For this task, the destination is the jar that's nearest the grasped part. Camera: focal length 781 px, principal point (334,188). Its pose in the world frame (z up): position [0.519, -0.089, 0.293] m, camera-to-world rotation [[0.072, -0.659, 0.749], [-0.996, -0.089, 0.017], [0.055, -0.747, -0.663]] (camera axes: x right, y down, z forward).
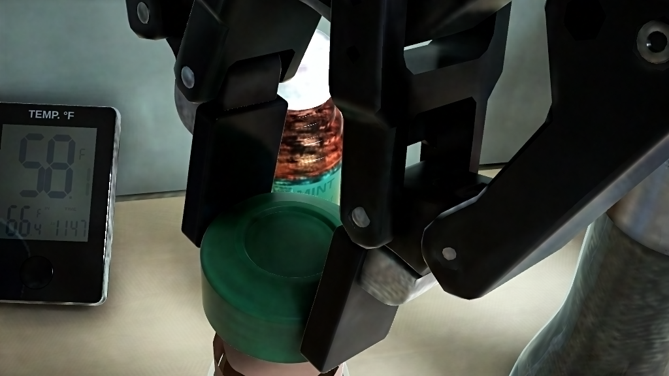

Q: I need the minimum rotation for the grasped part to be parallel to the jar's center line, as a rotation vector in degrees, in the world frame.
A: [-4, -1, 0]
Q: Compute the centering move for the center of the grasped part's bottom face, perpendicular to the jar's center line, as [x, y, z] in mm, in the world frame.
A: [4.6, 1.9, 0.0]
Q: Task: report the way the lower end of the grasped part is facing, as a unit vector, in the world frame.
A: [-0.01, 0.06, -1.00]
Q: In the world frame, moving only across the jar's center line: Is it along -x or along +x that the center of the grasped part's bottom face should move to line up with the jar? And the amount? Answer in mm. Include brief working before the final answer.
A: Move right ≈ -1.4 mm, along [0.11, -0.99, 0.00]
Move farther from the camera ≈ 4.8 mm, along [0.99, 0.11, 0.00]
x: -1.4 × 0.11 + 4.8 × 0.99 = 4.6 mm
Final answer: +x, 4.6 mm
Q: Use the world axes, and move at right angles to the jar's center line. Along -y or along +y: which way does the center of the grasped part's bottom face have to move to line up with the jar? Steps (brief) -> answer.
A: Move right ≈ -1.4 mm, along [0.11, -0.99, 0.00]
Move farther from the camera ≈ 4.8 mm, along [0.99, 0.11, 0.00]
y: -1.4 × -0.99 + 4.8 × 0.11 = 1.9 mm
Final answer: +y
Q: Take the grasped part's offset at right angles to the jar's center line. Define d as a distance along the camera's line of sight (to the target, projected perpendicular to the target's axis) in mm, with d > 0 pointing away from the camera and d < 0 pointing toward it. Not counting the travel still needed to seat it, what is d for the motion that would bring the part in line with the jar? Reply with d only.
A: 4.8
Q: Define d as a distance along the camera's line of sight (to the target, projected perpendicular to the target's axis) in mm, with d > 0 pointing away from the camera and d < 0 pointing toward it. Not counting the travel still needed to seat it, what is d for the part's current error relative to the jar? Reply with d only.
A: -4.8
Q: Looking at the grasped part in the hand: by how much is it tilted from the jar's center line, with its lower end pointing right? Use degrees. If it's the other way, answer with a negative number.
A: -4
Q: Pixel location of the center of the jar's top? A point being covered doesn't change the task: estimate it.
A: (279,340)
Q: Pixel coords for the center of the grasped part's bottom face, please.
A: (285,295)
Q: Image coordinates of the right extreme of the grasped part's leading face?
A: (367,299)
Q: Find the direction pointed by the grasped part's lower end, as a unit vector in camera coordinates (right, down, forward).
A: [-0.12, 0.75, 0.65]
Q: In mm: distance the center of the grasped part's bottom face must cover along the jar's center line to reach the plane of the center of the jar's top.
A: 24.0 mm
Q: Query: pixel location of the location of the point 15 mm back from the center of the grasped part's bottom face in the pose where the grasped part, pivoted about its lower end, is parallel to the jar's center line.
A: (286,253)
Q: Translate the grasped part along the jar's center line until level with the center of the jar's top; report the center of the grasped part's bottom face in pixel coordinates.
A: (284,355)
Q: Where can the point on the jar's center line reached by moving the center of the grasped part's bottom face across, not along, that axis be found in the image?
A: (280,281)
